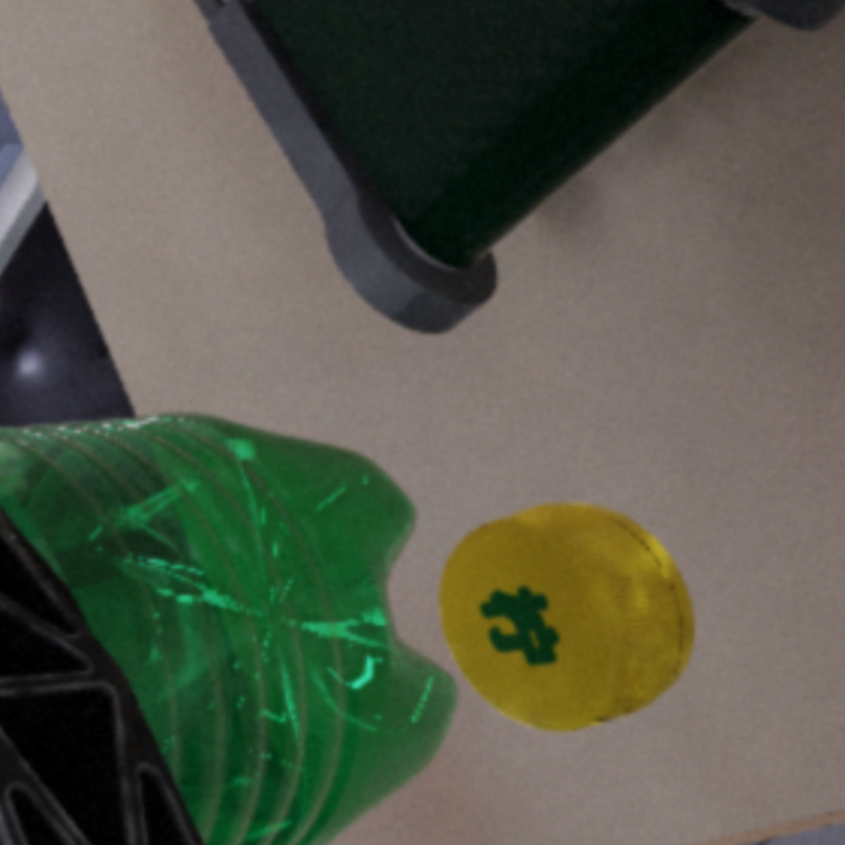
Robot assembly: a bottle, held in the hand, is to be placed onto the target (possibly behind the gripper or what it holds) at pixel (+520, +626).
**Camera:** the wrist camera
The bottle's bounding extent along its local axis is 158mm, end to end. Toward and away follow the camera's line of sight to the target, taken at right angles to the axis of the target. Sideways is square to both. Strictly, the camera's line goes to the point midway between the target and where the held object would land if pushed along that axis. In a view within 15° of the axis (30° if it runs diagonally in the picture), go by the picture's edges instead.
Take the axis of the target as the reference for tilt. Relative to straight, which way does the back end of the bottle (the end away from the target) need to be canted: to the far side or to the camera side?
Far side
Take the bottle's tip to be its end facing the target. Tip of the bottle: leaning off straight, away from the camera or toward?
Away
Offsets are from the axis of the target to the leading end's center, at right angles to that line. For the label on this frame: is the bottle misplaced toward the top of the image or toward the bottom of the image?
Top
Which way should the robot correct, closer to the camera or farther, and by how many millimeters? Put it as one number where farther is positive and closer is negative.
-18.0 mm
